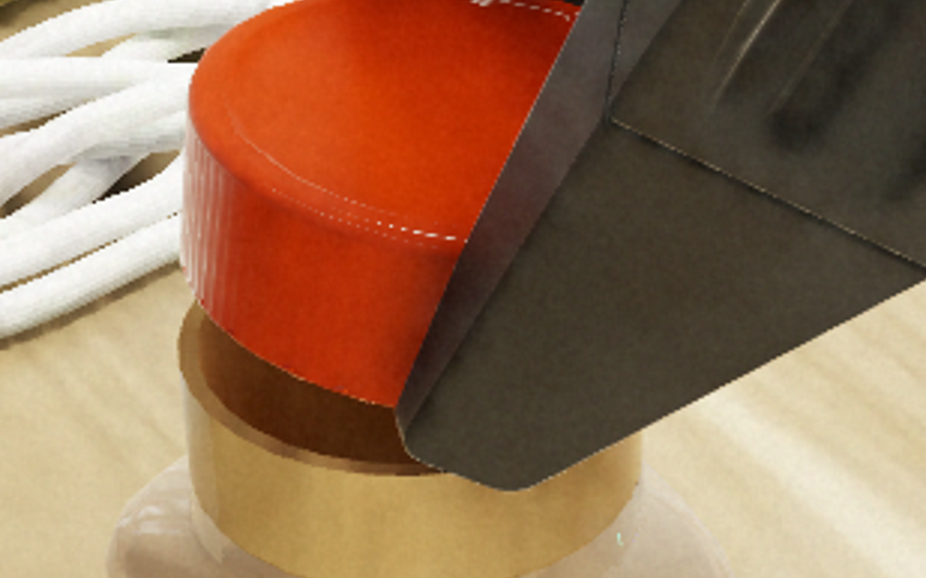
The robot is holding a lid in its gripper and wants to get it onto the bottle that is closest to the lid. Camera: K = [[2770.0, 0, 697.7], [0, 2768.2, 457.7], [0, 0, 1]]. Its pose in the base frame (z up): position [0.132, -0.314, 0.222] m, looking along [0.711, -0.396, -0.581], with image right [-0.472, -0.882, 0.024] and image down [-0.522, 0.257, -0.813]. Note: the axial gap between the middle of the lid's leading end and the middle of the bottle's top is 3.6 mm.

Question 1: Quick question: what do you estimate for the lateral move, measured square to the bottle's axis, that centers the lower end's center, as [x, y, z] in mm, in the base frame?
[-2.3, 5.6, 0.0]
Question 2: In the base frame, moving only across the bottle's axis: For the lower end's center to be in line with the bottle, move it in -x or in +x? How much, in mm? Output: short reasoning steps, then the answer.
Move right ≈ -4.3 mm, along [-0.38, -0.92, 0.00]
Move away from the camera ≈ -4.3 mm, along [0.92, -0.38, 0.00]
x: -4.3 × -0.38 + -4.3 × 0.92 = -2.3 mm
Answer: 2.3 mm -x
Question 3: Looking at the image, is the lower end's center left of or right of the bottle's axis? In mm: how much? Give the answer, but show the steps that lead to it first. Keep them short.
Lower end at (461, 266), bottle at (408, 336)
Gap along the axis ≈ 3.6 mm
Pushed straight on, it lands at (462, 305)
Its miss has a component of 55.1 px right
Scale that way ≈ 12.71 px/mm
Offset = 55.1 / 12.71 = 4.3 mm
Answer: 4.3 mm right
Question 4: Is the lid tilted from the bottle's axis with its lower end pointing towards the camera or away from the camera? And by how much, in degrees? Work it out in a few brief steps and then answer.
Lower end at (461, 266)
10 mm back along its center line: (473, 154)
If it were straight, that would be at (458, 155)
The difference has a component of 0.9 px away from the camera
At about 6.41 px/mm, that's 0.9 / 6.41 = 0.1 mm
Its upper end leans asin(0.1 / 10) = 1° that way, so its lower end points towards the camera
Answer: 1 deg towards
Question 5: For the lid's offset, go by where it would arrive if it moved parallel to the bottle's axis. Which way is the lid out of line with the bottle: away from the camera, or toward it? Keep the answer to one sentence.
It is out of line away from the camera.
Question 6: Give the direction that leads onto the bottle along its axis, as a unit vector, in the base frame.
[0.00, 0.00, -1.00]
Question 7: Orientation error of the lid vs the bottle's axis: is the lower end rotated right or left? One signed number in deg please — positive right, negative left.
-7
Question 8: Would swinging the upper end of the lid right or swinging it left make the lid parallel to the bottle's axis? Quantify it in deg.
7 deg left
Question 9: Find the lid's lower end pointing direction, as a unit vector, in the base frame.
[0.03, 0.11, -0.99]
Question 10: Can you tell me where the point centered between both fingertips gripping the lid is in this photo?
(402, 312)
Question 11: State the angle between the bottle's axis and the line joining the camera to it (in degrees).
57
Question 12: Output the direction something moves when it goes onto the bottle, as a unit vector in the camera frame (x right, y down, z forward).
[-0.02, 0.81, 0.58]
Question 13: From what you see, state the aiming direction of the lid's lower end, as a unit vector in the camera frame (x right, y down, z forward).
[-0.14, 0.82, 0.55]
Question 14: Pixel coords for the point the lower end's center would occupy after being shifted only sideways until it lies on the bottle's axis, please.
(407, 297)
